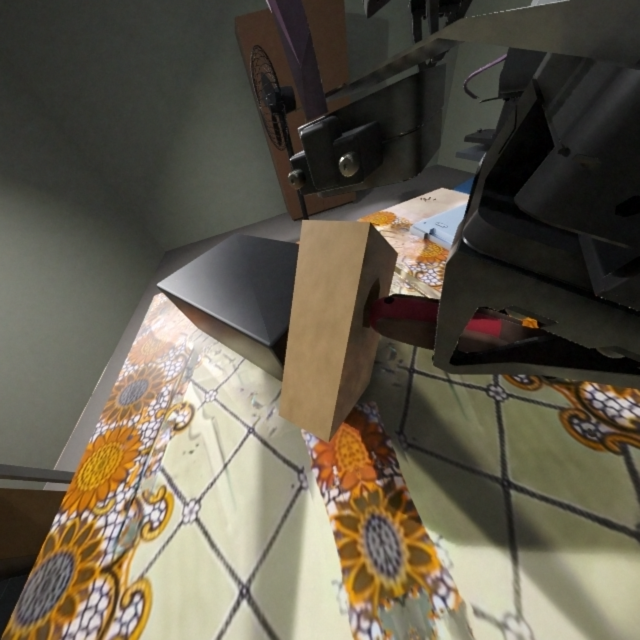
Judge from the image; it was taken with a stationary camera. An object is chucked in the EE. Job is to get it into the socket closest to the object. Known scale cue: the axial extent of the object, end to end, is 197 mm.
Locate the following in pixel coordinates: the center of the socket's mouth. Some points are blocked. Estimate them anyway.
[371, 304]
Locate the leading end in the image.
[373, 313]
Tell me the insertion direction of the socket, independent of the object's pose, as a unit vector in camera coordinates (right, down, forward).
[-0.87, -0.23, 0.44]
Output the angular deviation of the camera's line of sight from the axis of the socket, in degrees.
77
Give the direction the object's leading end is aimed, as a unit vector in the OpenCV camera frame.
[-0.82, -0.21, 0.53]
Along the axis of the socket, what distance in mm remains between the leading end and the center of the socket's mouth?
2.0 mm
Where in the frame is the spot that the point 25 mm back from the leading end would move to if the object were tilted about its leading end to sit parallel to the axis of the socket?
[413, 322]
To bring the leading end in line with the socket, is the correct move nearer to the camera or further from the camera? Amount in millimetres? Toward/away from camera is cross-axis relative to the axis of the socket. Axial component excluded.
Hard to tell from this view: probably between 10.0 mm nearer and 3.0 mm further. I'd look again from closer, or from another side.
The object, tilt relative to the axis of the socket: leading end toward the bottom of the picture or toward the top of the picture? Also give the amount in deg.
1° down
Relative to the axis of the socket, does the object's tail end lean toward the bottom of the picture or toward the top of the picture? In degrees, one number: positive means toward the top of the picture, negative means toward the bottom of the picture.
1
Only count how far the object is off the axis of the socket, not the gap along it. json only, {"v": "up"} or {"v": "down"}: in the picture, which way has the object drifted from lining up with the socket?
{"v": "down"}
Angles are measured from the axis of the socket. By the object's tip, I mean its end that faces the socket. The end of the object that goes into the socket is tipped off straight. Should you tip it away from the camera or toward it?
toward
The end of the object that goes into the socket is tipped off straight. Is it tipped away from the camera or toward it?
away
